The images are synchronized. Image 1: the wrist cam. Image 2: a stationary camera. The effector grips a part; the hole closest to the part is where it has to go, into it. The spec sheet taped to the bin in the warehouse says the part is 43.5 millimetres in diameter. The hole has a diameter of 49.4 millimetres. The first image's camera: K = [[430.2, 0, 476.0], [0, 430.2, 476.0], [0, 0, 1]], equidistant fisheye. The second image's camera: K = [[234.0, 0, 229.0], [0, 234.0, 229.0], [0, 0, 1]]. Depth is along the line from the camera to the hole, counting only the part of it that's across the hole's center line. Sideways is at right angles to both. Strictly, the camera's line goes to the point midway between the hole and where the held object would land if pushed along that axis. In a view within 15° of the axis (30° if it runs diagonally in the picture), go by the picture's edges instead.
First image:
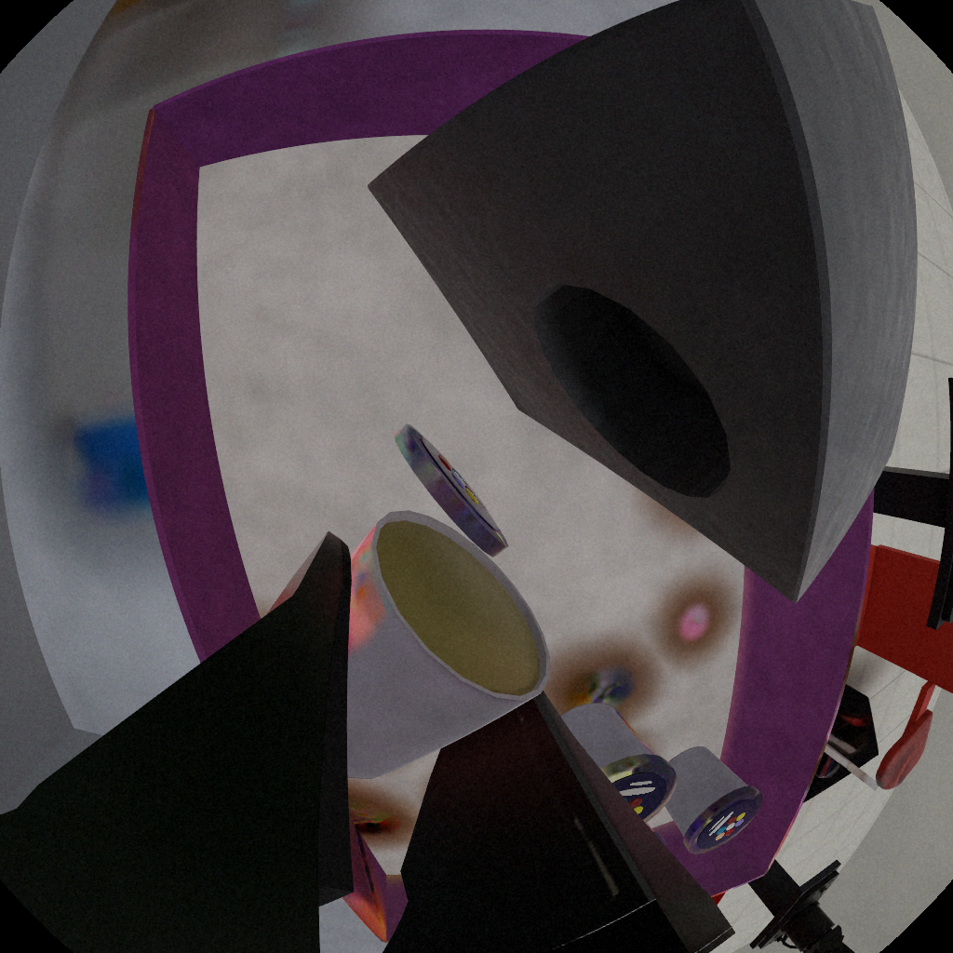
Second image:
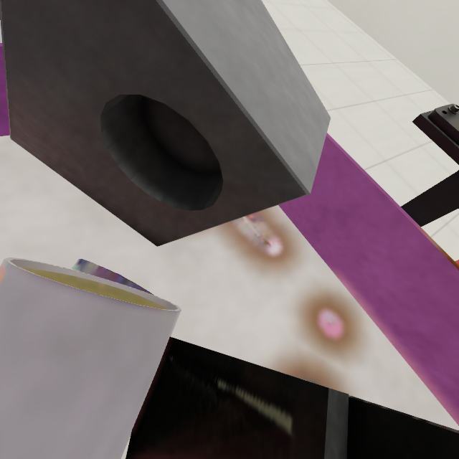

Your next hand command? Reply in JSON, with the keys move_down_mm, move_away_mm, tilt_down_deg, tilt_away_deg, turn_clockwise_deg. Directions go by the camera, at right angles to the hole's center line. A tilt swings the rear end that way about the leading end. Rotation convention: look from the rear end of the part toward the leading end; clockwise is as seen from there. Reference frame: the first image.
{"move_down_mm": -8.7, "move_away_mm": -3.9, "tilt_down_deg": -2, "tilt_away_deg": -17, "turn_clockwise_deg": 0}
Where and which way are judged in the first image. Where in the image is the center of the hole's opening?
[623, 398]
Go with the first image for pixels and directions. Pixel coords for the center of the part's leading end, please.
[469, 597]
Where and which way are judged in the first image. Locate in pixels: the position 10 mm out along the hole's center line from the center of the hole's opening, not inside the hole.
[586, 432]
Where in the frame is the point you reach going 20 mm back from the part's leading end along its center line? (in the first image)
[404, 653]
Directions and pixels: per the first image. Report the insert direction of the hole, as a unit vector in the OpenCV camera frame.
[0.76, -0.65, 0.04]
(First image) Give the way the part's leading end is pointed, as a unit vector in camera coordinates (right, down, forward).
[0.67, -0.69, -0.25]
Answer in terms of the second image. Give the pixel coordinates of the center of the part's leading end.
[105, 285]
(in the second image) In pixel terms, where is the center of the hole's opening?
[161, 164]
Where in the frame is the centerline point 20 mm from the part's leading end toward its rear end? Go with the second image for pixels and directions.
[69, 362]
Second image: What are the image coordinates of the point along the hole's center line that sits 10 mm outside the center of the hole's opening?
[146, 181]
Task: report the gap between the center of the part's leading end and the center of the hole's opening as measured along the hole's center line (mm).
46
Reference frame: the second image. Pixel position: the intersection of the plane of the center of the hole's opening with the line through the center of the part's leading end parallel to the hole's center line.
[184, 177]
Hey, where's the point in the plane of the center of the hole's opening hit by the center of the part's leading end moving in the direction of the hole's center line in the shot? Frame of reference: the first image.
[647, 437]
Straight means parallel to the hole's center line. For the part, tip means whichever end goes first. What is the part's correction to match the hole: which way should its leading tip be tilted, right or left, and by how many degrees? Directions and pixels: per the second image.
Right, 13 degrees
